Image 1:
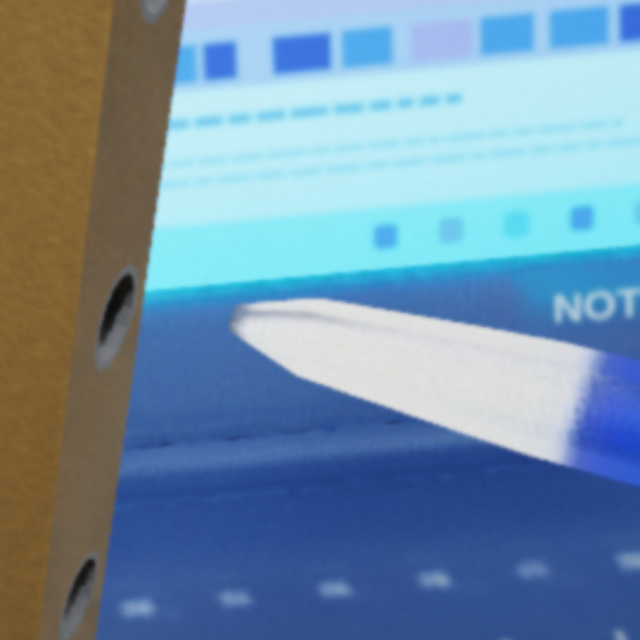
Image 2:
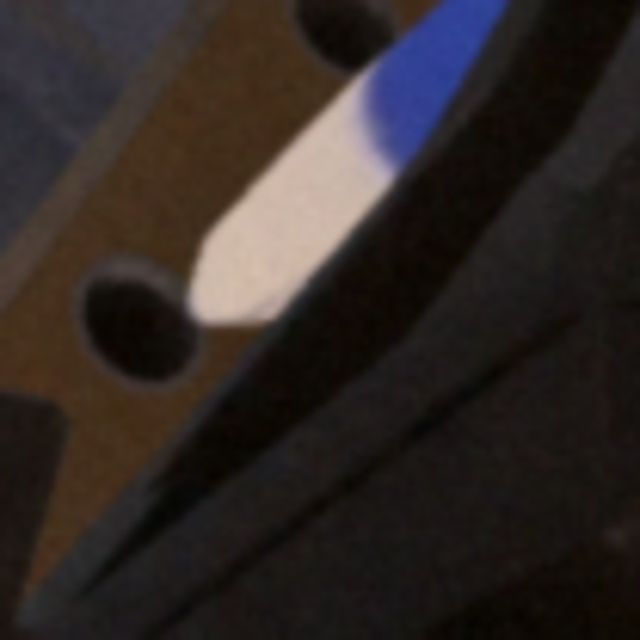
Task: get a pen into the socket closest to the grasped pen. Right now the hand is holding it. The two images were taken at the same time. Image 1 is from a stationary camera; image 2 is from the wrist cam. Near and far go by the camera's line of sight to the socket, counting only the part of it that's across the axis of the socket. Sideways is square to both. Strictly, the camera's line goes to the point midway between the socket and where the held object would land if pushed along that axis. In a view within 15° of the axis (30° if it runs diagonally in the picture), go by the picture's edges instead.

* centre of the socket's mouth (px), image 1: (116, 318)
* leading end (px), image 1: (234, 318)
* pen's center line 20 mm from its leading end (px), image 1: (422, 367)
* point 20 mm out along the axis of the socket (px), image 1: (289, 368)
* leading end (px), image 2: (202, 308)
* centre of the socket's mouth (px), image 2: (140, 322)
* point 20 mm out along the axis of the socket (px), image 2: (253, 218)
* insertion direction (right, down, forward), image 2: [-0.45, 0.54, 0.71]
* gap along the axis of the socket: 13.5 mm
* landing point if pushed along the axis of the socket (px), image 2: (126, 376)
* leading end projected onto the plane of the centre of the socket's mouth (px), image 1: (116, 285)
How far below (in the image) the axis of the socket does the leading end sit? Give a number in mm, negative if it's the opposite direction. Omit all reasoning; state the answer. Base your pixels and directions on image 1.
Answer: -3.5
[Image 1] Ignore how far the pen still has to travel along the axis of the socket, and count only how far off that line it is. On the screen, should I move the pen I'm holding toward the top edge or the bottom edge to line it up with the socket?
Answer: bottom
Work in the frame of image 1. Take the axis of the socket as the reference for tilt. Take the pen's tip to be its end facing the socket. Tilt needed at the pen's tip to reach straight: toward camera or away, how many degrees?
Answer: Toward, 2°
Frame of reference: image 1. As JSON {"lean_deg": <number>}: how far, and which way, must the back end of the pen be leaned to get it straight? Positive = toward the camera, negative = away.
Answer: {"lean_deg": -2}
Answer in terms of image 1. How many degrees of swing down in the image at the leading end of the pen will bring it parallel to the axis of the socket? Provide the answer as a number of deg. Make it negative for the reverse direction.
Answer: -1
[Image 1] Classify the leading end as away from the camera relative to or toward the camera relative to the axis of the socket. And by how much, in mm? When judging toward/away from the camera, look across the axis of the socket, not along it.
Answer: 3.9 mm toward
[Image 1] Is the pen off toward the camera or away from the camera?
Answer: toward the camera
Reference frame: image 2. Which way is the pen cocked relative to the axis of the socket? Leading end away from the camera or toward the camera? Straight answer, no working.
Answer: away
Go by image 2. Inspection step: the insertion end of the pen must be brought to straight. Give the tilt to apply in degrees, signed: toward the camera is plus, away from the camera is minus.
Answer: 2°
